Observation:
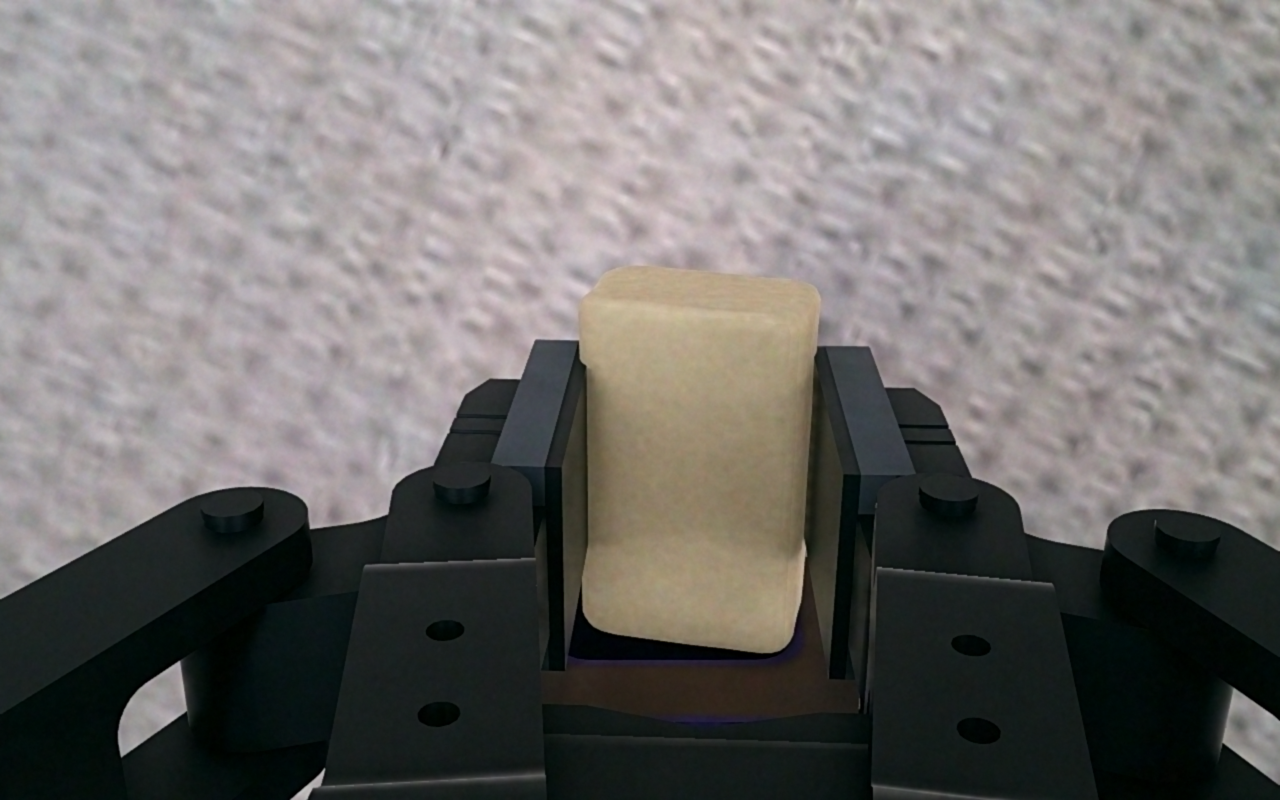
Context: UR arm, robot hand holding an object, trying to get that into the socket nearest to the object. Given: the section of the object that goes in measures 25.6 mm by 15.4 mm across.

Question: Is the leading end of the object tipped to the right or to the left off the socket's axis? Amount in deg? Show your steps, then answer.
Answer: Leading end at [692, 614]
30 mm back along its center line: [698, 387]
If it were straight, that would be at [692, 385]
The difference has a component of 5.9 px to the right
At about 8.89 px/mm, that's 5.9 / 8.89 = 0.7 mm
Its back end leans asin(0.7 / 30) = 1° that way, so its leading end points to the left
=> left, 1°
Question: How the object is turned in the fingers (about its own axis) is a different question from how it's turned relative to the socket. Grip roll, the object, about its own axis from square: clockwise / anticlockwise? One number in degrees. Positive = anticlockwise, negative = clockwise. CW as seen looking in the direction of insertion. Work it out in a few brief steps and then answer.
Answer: Across its leading end, its midline runs from [592, 600] to [796, 628]
Square in the fingers, that would run from [588, 611] to [797, 617]
So it's rolled about 11° clockwise
=> -11
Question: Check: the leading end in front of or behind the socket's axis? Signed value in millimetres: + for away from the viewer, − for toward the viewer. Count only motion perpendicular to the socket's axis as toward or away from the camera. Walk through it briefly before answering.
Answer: Leading end at [692, 614], socket at [673, 619]
Gap along the axis ≈ 0.8 mm
Pushed straight in, it lands at [692, 620]
Its miss has a component of 1.3 px toward the viewer
Scale that way ≈ 4.42 px/mm
Offset = 1.3 / 4.42 = 0.3 mm
=> -0.3
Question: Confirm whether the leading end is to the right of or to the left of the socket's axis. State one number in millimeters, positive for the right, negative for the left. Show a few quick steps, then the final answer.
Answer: Leading end at [692, 614], socket at [673, 619]
Gap along the axis ≈ 0.8 mm
Pushed straight in, it lands at [692, 620]
Its miss has a component of 19.2 px to the right
Scale that way ≈ 8.22 px/mm
Offset = 19.2 / 8.22 = 2.3 mm
=> 2.3
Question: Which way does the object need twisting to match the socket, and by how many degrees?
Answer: Counterclockwise, 12°
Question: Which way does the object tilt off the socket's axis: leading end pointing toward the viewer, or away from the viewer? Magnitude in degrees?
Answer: away, 1°
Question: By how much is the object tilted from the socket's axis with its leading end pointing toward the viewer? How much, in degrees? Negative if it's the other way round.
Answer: -1
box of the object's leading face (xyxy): [584, 574, 799, 659]
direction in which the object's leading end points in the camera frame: [-0.01, 0.92, 0.40]
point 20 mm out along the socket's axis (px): [672, 471]
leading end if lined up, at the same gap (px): [673, 613]
